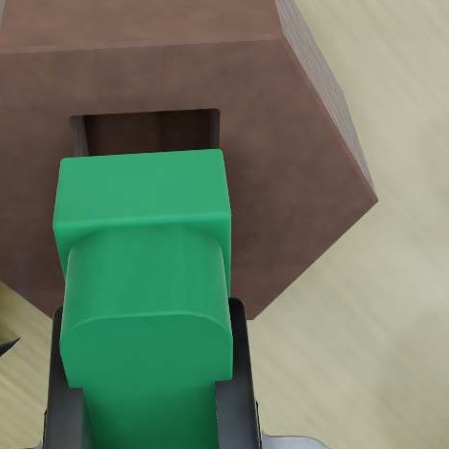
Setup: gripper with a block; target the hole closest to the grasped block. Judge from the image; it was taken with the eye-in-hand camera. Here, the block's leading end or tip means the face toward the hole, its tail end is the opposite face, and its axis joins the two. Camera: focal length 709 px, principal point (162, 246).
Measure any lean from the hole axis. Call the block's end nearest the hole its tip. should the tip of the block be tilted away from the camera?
no
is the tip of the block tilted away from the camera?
yes
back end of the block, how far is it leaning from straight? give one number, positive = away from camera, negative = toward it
-5°
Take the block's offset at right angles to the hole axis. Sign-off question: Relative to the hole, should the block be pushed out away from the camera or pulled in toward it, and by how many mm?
Out away from the camera, 8 mm
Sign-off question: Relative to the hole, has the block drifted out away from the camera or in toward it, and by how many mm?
In toward the camera, 8 mm
